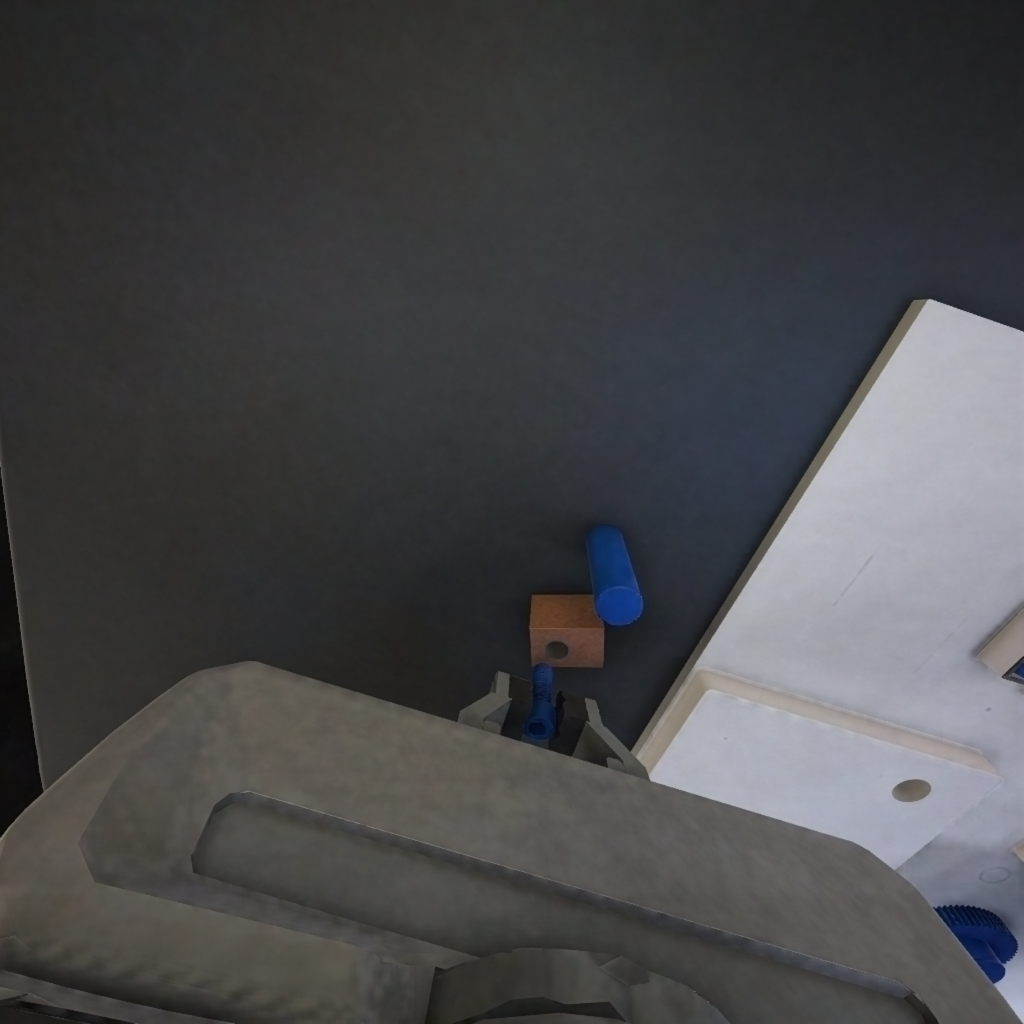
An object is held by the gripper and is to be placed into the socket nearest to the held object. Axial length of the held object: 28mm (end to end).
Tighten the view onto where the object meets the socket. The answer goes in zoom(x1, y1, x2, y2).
zoom(460, 590, 610, 740)
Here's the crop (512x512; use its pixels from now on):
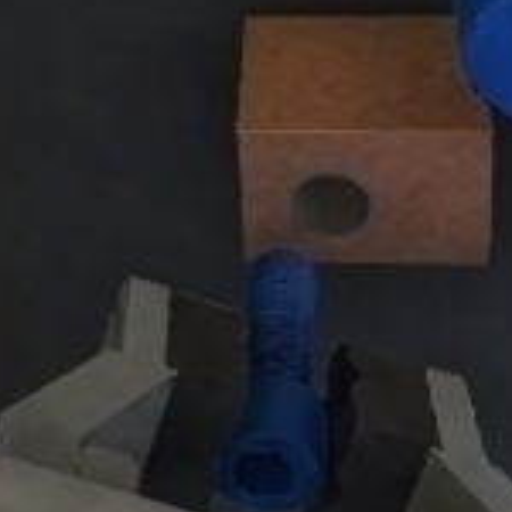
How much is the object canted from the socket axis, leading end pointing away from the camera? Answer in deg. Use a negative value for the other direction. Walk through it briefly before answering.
If it were straight, the object would be seen about 44° from end-on
It's seen about 48° from end-on
Its tail end leans 48 - 44 = 4° away from the camera, so its leading end points towards the camera
=> -4
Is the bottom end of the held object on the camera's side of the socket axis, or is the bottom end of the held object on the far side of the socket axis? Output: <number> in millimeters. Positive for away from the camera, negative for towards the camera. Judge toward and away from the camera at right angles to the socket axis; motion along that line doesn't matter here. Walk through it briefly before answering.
Leading end at [284, 272], socket at [330, 205]
Gap along the axis ≈ 6.8 mm
Pushed straight in, it lands at [285, 234]
Its miss has a component of 30.5 px away from the camera
Scale that way ≈ 6.09 px/mm
Offset = 30.5 / 6.09 = 5.0 mm
=> 5.0
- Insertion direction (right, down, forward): [0.09, -0.40, 0.91]
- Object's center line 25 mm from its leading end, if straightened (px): [279, 439]
